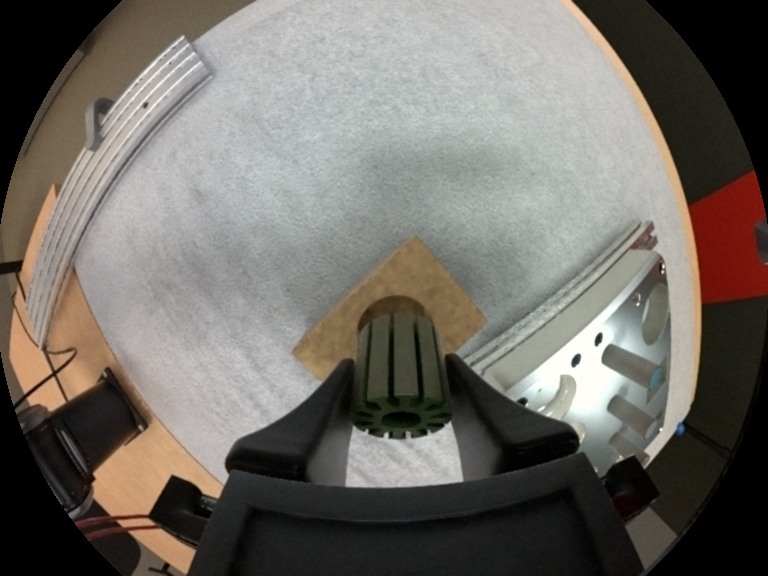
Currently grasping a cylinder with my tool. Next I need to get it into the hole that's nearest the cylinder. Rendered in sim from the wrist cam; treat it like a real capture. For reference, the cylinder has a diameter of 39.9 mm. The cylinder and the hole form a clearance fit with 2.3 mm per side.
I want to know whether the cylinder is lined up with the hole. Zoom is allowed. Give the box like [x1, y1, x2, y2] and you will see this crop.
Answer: [320, 250, 520, 450]
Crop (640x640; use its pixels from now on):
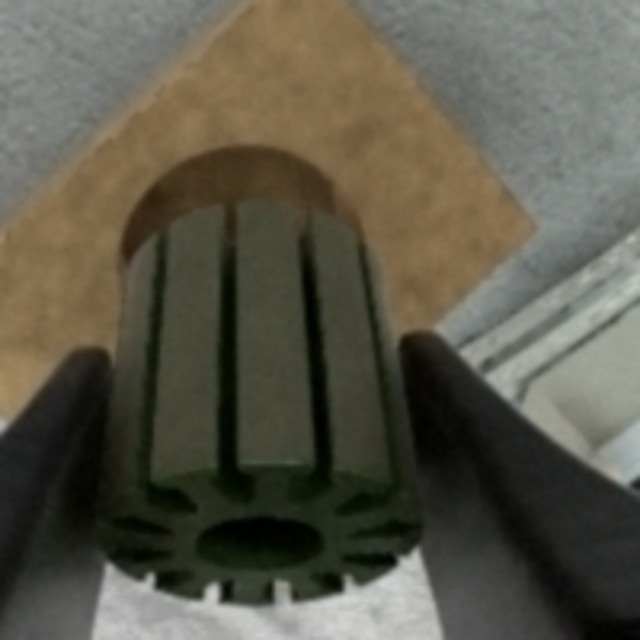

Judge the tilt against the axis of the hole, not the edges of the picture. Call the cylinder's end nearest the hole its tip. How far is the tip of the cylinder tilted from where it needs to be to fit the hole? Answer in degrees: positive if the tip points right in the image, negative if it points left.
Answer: +13°

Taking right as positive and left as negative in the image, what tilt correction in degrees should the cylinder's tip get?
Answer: -13°

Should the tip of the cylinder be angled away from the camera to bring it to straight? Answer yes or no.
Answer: yes

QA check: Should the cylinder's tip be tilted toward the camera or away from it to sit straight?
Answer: The tip should be tilted 24° away from the camera.

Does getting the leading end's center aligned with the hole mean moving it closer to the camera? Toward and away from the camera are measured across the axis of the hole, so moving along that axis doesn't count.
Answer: No

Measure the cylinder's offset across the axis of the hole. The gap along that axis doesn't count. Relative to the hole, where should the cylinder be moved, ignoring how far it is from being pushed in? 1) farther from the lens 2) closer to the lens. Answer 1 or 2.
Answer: 1

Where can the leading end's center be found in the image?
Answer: (254, 297)

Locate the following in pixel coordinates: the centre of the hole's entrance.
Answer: (244, 269)

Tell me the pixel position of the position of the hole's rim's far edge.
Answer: (282, 376)

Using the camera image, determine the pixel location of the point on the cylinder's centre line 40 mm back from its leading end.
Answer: (259, 529)

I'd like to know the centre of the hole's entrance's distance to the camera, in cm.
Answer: 15.1 cm

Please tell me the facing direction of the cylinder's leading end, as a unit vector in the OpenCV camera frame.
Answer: [0.02, -0.57, 0.82]

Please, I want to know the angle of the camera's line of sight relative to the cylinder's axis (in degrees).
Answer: 47 degrees

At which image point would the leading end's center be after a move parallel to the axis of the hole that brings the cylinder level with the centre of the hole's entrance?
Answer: (241, 260)

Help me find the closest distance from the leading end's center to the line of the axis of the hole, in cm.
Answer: 0.2 cm
